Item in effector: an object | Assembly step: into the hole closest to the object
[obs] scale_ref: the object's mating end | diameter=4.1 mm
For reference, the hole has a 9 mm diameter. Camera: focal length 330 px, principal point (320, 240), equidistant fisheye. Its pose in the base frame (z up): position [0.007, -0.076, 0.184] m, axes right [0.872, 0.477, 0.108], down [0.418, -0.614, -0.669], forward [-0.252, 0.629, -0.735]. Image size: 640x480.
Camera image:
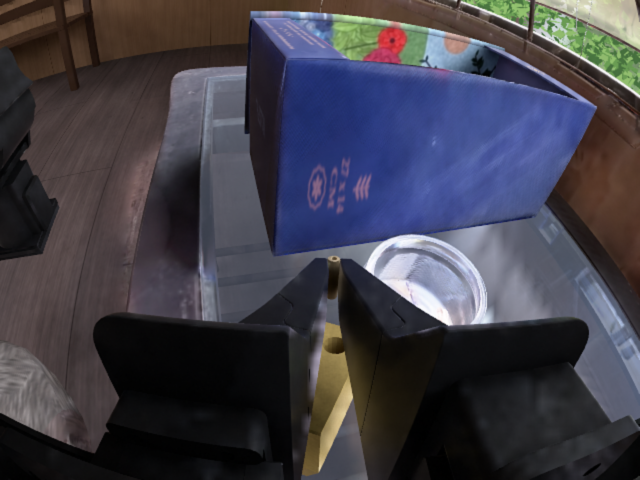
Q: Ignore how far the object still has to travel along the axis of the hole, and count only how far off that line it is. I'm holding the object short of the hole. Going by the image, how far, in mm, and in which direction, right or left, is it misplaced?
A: 2.5 mm, left
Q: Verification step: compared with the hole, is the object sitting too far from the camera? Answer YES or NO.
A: YES
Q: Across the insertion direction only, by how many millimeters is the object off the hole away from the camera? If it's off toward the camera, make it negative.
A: +5.7 mm
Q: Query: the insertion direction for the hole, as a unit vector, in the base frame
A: [0.24, -0.28, -0.93]
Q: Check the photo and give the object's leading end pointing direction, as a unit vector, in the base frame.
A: [0.22, -0.27, -0.94]
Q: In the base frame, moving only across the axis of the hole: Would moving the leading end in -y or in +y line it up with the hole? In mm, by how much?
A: -y, 4.0 mm
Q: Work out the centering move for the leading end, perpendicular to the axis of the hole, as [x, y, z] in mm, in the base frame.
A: [4.3, -4.0, 2.3]
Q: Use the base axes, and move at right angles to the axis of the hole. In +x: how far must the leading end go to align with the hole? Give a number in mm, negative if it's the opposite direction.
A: 4.3
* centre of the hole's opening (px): (335, 345)
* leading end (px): (331, 296)
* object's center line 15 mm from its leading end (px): (333, 259)
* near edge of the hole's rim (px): (334, 354)
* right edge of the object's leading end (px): (337, 296)
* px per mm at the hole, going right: 2.7
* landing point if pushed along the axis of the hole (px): (329, 334)
